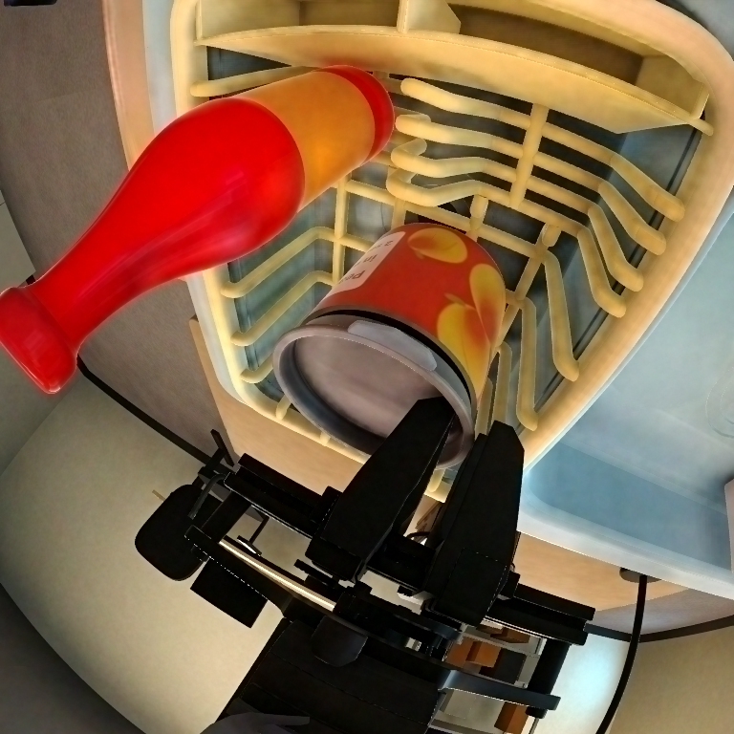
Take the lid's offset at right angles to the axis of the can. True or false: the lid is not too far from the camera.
True
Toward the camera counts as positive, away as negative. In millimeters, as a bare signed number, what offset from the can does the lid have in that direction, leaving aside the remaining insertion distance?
3.8
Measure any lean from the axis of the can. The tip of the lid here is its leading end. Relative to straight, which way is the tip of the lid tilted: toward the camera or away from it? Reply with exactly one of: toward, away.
toward
